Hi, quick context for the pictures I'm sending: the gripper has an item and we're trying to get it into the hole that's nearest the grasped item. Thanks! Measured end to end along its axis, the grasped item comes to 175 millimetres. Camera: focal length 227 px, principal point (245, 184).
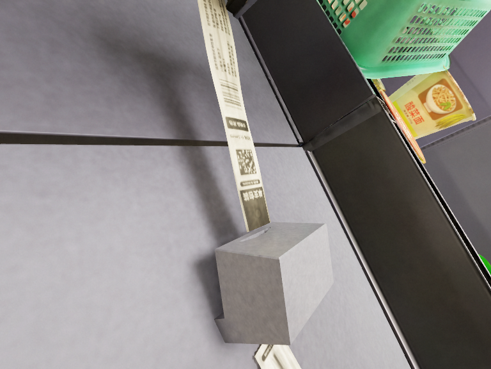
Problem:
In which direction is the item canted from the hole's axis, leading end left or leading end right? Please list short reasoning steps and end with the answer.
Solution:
Leading end at (260, 226)
50 mm back along its center line: (244, 149)
If it were straight, that would be at (250, 147)
The difference has a component of 5.8 px left
At about 1.58 px/mm, that's 5.8 / 1.58 = 3.7 mm
Its back end leans asin(3.7 / 50) = 4° that way, so its leading end points right
So: right
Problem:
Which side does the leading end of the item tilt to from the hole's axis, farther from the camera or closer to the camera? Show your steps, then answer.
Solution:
If it were straight, the item would be seen about 77° from end-on
It's seen about 81° from end-on
Its back end leans 81 - 77 = 4° farther from the camera, so its leading end points closer to the camera
So: closer
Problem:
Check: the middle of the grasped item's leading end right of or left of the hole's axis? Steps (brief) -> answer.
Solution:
Leading end at (260, 226), hole at (259, 233)
Gap along the axis ≈ 3.3 mm
Pushed straight in, it lands at (261, 231)
Its miss has a component of 2.1 px right
Scale that way ≈ 1.6 px/mm
Offset = 2.1 / 1.6 = 1.3 mm
So: right
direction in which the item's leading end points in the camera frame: [0.20, 0.98, -0.04]
